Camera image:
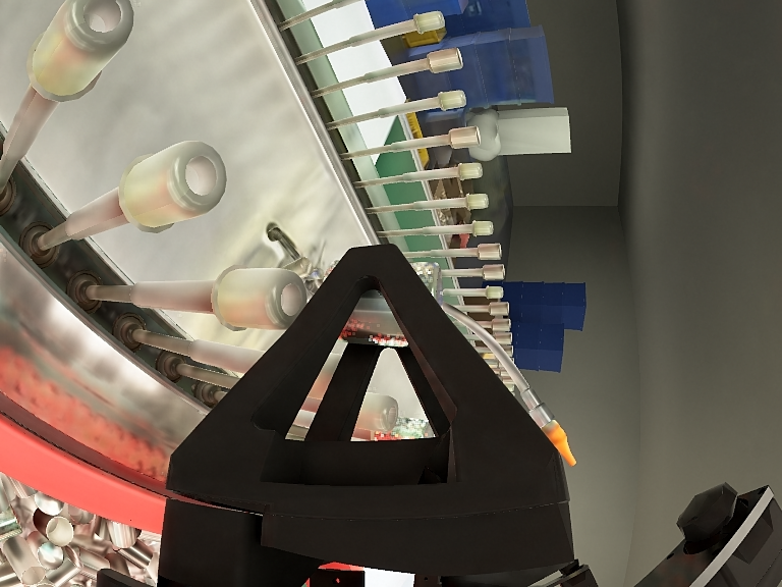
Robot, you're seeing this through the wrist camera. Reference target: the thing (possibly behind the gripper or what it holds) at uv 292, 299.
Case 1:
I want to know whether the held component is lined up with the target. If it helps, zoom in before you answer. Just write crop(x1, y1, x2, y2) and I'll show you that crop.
crop(210, 180, 490, 460)
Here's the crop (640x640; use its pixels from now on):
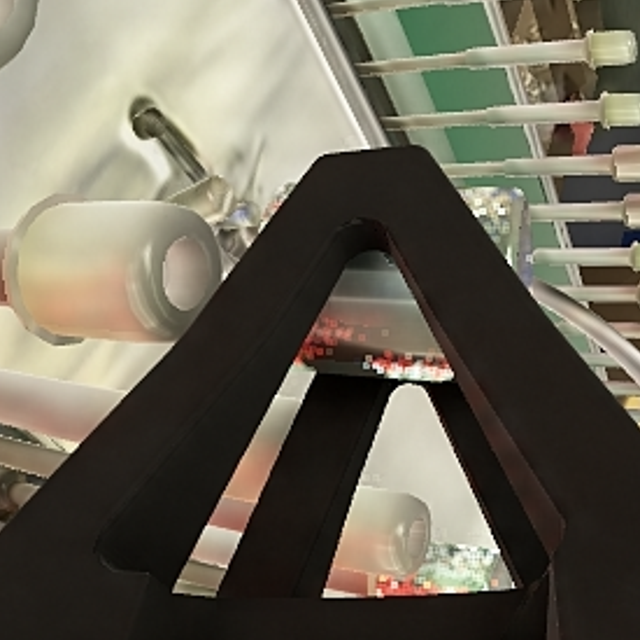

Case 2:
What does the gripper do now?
Tilt the held component's tail end 13° toward the camera, pivoting on its leading end. Shift the held component 5.5 mm toward the camera. Then slide it straight on.
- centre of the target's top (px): [189, 274]
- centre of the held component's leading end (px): [288, 276]
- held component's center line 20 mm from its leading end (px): [431, 283]
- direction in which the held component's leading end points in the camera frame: [-0.98, -0.04, 0.20]
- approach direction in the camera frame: [-0.90, -0.03, 0.43]
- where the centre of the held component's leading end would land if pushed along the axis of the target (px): [213, 272]
